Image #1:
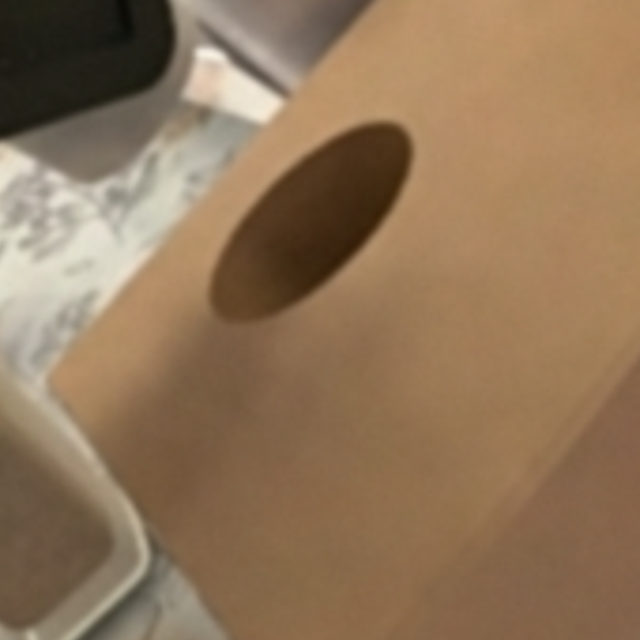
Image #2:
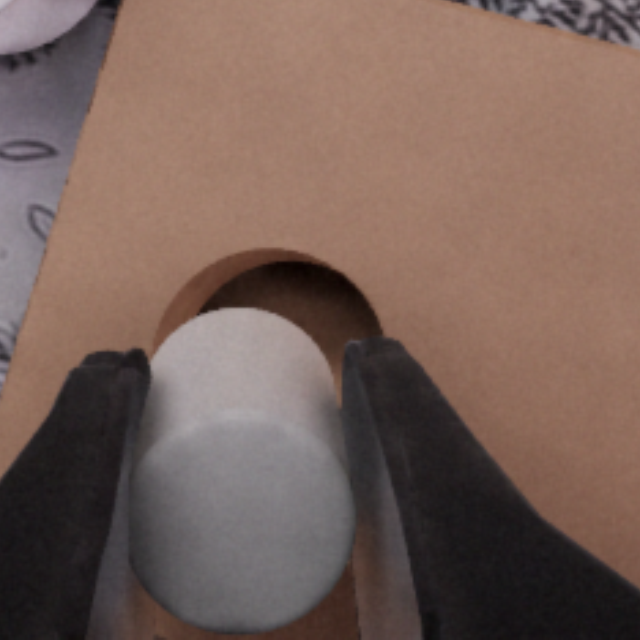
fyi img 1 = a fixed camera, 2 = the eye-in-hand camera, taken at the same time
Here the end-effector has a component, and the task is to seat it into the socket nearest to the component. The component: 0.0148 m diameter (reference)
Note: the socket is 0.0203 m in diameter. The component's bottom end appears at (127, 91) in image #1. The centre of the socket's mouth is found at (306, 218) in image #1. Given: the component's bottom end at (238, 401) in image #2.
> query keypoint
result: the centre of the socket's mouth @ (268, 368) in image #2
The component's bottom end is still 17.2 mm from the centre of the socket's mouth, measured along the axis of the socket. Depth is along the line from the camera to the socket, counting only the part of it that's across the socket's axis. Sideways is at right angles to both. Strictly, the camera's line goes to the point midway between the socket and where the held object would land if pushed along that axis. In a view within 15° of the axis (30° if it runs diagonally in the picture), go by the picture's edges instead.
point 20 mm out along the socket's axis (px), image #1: (122, 34)
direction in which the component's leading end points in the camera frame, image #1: [0.73, 0.39, 0.56]
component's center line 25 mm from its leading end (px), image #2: (239, 507)
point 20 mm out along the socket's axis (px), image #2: (232, 361)
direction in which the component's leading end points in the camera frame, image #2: [-0.03, -0.10, 0.99]
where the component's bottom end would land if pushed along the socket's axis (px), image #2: (269, 403)
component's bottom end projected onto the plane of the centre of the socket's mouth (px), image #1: (287, 248)
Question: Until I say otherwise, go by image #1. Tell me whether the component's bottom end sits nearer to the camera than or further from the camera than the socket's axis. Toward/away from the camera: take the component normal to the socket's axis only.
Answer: nearer
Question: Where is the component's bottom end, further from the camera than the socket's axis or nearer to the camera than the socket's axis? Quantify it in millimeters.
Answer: nearer, 1.4 mm
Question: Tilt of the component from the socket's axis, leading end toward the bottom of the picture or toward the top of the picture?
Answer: up
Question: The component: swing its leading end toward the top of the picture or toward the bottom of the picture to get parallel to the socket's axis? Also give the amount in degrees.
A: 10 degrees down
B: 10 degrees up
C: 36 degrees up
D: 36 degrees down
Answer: A
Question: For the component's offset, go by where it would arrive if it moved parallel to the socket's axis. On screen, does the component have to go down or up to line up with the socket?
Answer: Up
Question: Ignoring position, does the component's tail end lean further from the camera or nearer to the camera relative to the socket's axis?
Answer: nearer
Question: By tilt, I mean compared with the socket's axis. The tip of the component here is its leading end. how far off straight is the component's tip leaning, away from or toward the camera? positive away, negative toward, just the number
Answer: +15°
